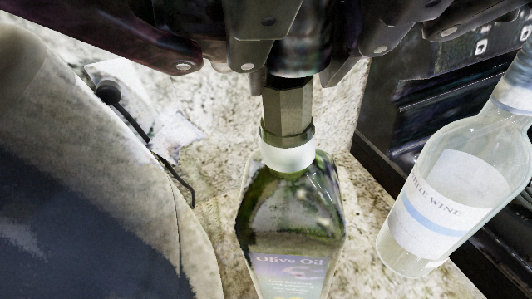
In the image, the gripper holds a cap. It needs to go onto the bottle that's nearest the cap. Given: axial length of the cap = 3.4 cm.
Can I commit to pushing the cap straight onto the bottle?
Not yet. Swing the cap's tail end 2.9° to the far side, pivoting on its leading end. Shift the cap 0.43 cm left and 0.18 cm to the near side. Then slide it straight on.
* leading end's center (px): (294, 58)
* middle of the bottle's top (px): (284, 75)
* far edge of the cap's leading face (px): (293, 42)
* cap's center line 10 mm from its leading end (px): (294, 35)
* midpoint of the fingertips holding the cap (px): (289, 73)
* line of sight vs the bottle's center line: 61.2°
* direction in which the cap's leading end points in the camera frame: [0.07, 0.66, 0.74]
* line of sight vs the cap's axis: 62.0°
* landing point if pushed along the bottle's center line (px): (294, 73)
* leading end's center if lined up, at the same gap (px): (284, 60)
